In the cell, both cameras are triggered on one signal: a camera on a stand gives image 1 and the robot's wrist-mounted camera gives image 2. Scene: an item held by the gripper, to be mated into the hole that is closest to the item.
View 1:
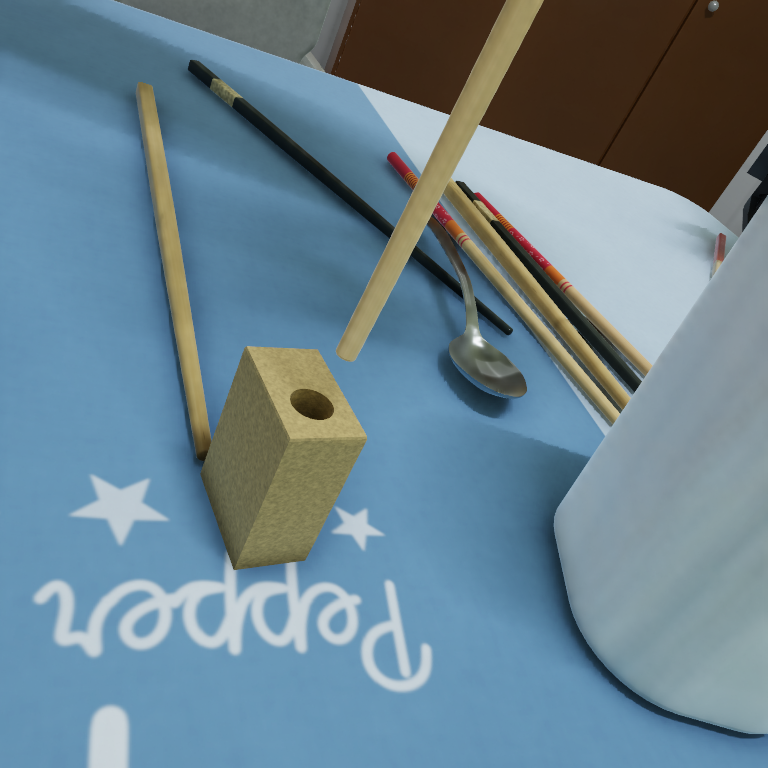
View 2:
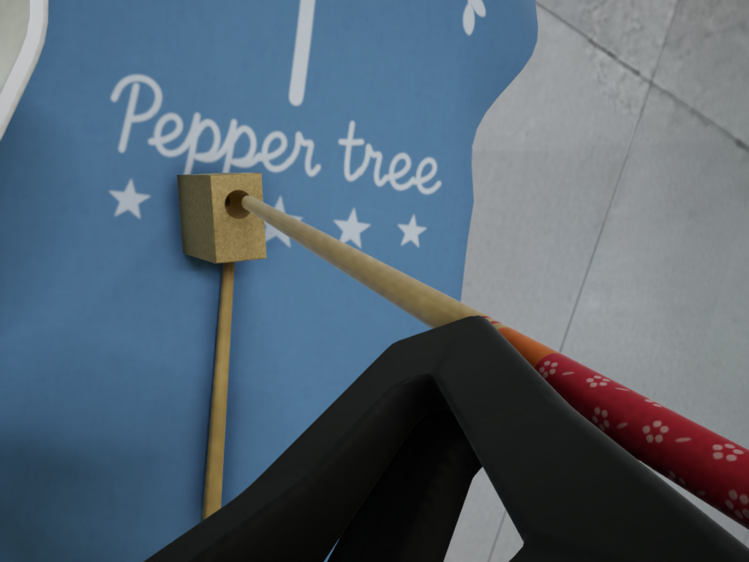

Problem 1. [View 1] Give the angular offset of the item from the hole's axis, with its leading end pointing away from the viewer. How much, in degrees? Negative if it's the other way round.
-8

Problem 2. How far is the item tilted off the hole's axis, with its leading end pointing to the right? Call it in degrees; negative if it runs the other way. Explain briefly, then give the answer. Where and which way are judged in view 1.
Leading end at [344, 356]
50 mm back along its center line: [472, 103]
If it were straight, that would be at [458, 102]
The difference has a component of 13.8 px to the right
At about 6.39 px/mm, that's 13.8 / 6.39 = 2.2 mm
Its tail end leans asin(2.2 / 50) = 3° that way, so its leading end points to the left
So: -3

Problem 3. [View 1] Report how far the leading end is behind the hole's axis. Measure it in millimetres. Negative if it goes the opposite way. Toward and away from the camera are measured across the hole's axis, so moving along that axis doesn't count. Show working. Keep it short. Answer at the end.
View 1: leading end at [344, 356], hole at [312, 404]
View 2: leading end at [247, 202], hole at [238, 204]
Let g be the gap along the axis, d the offset away from view 1's camera, and s the offset to the right in view 1
s ≈ 2.0 mm
In view 1 it looks 10.6 mm out along the axis: 0.8 g + 0.59 d - 0.01 s = 10.6
In view 2 it looks -1.0 mm across the axis (down is positive): 0.89 d - 0.46 s = -1.0
Solving: g = 13.3 mm, d = -0.1 mm
So: -0.1
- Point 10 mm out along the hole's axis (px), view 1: [329, 365]
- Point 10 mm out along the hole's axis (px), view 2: [249, 205]
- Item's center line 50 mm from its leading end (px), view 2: [293, 228]
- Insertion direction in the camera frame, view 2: [-0.48, -0.12, 0.87]
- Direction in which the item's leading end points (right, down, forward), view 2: [-0.37, -0.22, 0.90]
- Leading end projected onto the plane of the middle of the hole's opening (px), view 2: [233, 200]
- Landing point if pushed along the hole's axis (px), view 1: [321, 408]

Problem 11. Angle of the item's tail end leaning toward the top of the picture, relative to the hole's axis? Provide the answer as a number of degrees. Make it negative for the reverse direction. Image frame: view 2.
-6

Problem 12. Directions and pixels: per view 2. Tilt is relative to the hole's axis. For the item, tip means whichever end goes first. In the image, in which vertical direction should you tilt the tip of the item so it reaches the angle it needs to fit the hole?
Down

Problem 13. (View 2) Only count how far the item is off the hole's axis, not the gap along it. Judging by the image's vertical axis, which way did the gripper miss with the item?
Up

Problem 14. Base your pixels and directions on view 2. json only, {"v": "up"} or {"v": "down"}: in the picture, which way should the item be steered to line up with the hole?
{"v": "down"}
